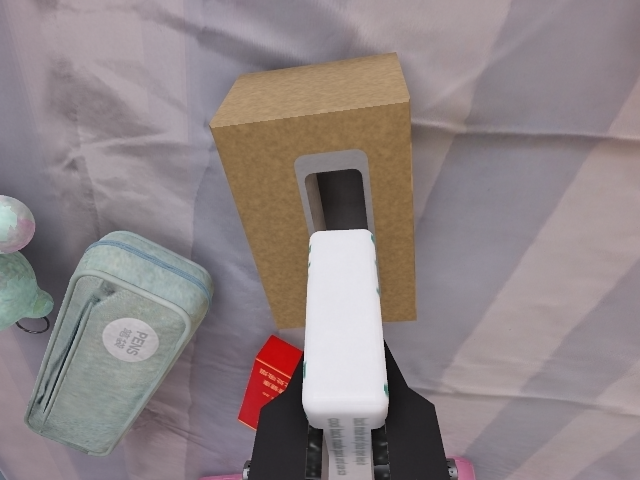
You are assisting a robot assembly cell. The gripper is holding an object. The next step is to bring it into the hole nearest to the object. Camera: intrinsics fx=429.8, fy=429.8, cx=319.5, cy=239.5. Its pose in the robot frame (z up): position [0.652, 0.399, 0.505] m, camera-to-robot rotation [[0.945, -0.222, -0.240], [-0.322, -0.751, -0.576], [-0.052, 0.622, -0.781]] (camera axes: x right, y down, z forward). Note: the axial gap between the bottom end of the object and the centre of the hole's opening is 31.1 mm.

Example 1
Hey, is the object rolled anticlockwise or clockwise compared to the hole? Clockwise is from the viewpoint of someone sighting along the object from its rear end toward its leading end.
Clockwise

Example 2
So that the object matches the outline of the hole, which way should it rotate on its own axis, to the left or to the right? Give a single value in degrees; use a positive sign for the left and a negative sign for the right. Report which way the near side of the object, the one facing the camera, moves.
5
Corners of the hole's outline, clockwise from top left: (302, 174), (361, 167), (375, 290), (327, 293)
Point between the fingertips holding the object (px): (346, 329)

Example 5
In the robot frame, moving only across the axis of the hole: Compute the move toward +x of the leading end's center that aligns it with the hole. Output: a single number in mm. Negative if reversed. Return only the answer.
-2.3
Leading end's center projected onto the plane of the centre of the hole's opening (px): (345, 229)
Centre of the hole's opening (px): (342, 238)

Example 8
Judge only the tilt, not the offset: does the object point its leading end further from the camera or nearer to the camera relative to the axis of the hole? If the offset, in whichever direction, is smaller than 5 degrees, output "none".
Nearer

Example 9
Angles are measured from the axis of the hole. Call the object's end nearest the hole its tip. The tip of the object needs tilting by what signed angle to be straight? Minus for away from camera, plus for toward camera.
-9°

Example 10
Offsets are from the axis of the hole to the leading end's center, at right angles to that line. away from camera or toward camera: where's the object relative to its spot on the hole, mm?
toward camera, 4.2 mm

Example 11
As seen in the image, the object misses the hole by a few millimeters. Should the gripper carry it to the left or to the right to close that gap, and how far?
To the left, 1.1 mm

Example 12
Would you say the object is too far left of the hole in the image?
No
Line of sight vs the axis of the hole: 38 degrees
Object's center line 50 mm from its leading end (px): (349, 451)

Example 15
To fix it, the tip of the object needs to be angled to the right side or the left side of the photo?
It needs to be angled to the right side.

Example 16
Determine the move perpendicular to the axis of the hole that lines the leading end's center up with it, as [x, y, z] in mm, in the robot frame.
[-2.3, -3.6, 0.0]
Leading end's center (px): (345, 287)
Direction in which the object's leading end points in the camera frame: [0.02, -0.73, 0.68]
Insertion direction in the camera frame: [0.05, -0.62, 0.78]
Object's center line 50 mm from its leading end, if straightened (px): (343, 438)

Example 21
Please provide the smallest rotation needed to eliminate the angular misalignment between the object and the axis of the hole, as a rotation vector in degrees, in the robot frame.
[-9, 1, 0]
